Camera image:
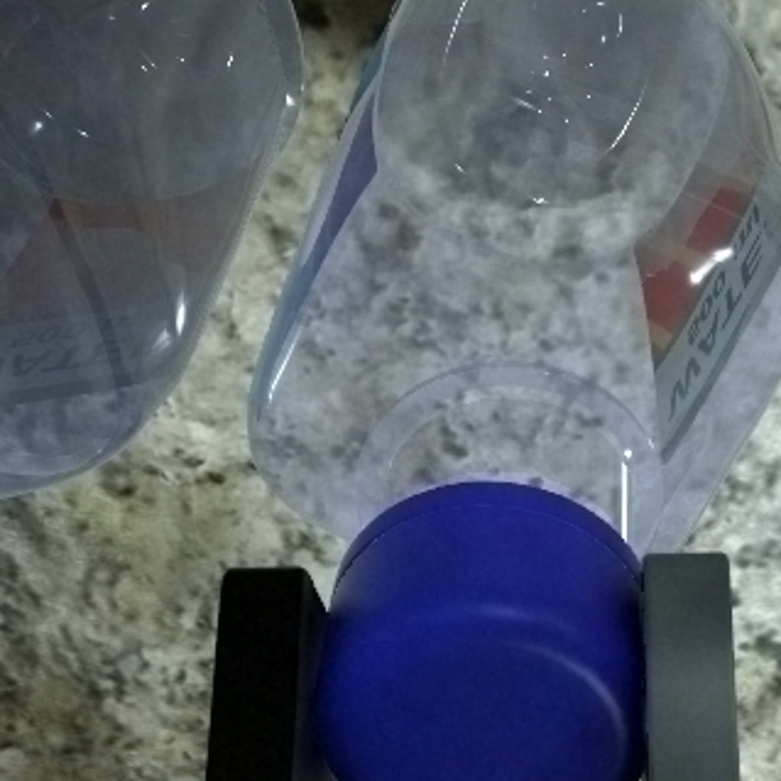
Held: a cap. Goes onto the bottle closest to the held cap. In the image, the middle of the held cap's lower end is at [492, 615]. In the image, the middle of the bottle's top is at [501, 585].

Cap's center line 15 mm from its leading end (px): [484, 721]
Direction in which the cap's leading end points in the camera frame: [0.03, -0.62, 0.79]
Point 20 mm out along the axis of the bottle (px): [488, 725]
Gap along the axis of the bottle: 1.8 mm
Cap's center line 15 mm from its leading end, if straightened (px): [482, 720]
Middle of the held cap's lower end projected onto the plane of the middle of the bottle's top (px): [494, 603]

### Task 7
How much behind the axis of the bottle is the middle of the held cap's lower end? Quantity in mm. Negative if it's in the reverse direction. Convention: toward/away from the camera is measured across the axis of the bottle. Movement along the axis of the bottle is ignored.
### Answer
2.3

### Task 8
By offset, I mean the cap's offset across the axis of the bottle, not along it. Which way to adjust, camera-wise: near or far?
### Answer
Near.
